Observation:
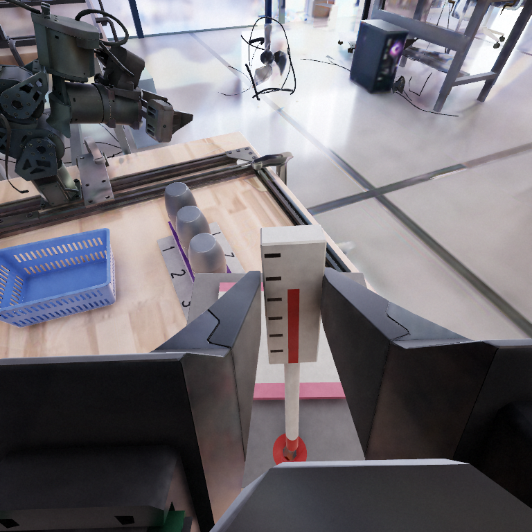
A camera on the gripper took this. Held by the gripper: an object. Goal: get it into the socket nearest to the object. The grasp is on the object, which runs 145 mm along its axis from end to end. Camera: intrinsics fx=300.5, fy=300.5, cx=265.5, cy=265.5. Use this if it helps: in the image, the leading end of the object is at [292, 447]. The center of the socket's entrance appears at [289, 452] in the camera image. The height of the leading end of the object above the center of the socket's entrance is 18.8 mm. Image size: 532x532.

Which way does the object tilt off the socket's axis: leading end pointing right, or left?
right
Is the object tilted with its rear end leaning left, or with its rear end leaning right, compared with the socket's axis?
left
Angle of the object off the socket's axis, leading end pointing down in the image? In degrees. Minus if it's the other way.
15
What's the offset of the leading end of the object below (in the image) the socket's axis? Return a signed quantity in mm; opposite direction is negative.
0.4
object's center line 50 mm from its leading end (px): [292, 401]
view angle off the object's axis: 23 deg
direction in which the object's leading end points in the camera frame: [0.05, 0.81, 0.58]
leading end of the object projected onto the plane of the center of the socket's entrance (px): [289, 452]
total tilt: 15 deg
